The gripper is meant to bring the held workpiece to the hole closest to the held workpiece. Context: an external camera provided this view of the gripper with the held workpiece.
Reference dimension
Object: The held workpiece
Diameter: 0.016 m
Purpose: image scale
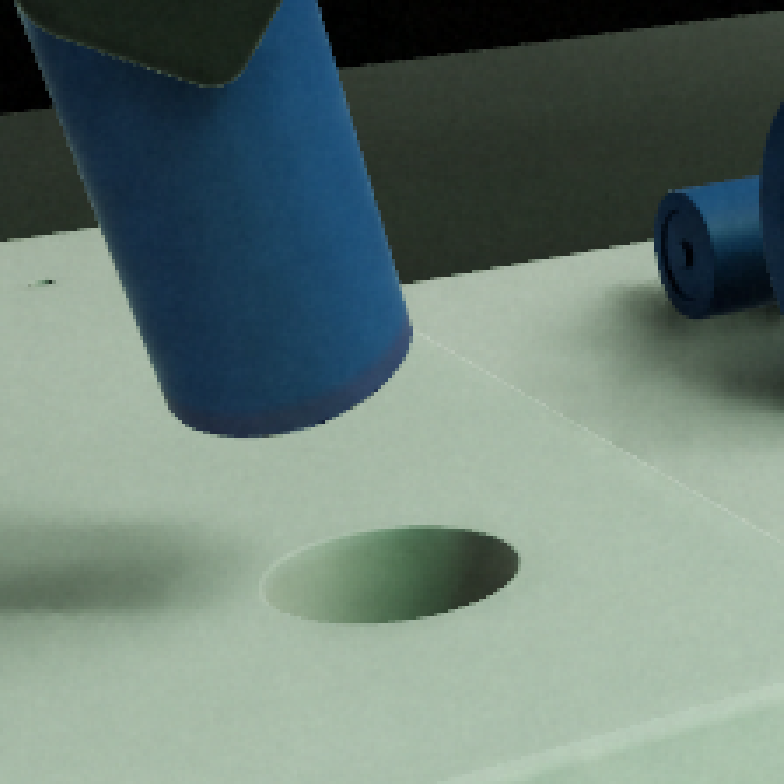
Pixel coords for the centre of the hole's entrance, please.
(391, 570)
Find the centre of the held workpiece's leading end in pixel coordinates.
(290, 364)
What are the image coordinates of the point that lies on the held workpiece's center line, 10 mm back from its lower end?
(246, 231)
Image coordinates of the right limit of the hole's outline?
(518, 556)
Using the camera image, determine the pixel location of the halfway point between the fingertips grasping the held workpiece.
(70, 3)
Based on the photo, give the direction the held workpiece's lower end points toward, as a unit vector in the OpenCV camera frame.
[0.16, 0.81, 0.56]
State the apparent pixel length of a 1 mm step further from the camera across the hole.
5.5
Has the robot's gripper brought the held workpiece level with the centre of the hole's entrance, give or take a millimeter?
no
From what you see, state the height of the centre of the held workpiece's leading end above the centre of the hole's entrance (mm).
15.8 mm
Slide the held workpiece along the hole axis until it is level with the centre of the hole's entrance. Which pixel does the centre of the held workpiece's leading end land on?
(315, 596)
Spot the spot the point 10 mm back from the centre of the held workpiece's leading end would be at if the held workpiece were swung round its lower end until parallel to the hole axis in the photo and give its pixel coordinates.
(274, 209)
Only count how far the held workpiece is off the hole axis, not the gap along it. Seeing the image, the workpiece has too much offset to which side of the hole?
The left
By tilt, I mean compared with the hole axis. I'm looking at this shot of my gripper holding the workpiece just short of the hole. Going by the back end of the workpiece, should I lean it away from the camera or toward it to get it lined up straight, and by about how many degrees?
Away from the camera, 17.1°
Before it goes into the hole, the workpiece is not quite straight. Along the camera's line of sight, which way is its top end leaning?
Toward the camera
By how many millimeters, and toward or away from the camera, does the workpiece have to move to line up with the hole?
3.0 mm away from the camera.
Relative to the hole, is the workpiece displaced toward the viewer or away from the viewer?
Toward the viewer
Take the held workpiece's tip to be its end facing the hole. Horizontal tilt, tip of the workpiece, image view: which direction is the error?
Right
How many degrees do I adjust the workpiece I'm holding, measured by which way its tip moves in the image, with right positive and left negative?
-10.1°
